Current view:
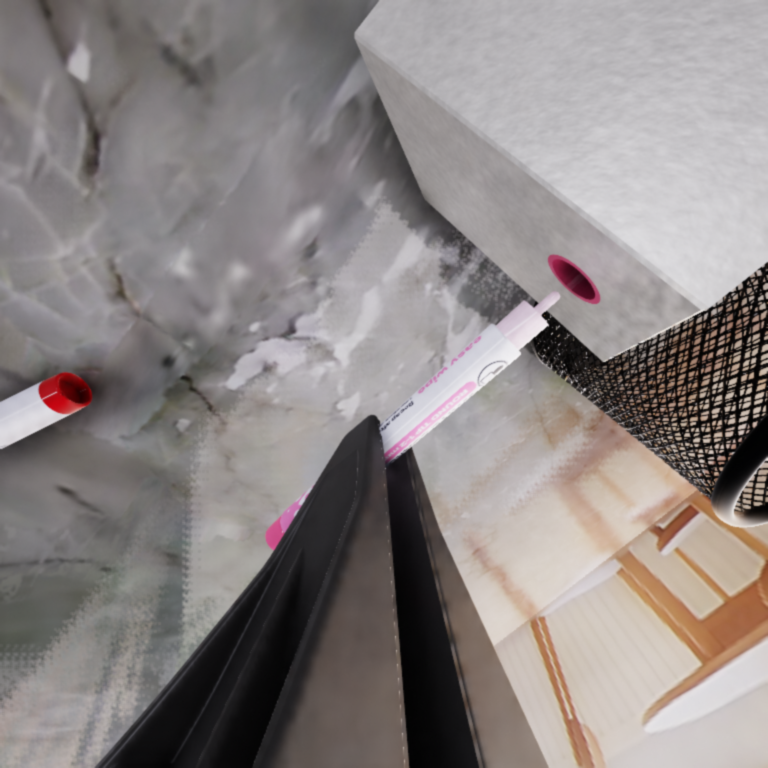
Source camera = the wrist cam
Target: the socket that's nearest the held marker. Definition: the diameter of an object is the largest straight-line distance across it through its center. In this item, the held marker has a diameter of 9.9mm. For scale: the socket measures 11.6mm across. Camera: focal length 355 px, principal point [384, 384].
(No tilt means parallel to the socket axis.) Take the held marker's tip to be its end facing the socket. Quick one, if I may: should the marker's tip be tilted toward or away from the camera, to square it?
Away
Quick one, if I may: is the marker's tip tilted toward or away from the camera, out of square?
Toward
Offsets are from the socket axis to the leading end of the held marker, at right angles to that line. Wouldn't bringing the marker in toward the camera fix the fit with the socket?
Yes
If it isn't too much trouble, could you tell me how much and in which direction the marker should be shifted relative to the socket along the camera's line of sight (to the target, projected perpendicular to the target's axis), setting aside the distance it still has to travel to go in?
2.1 mm toward the camera
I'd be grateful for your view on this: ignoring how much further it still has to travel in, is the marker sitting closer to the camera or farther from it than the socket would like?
farther
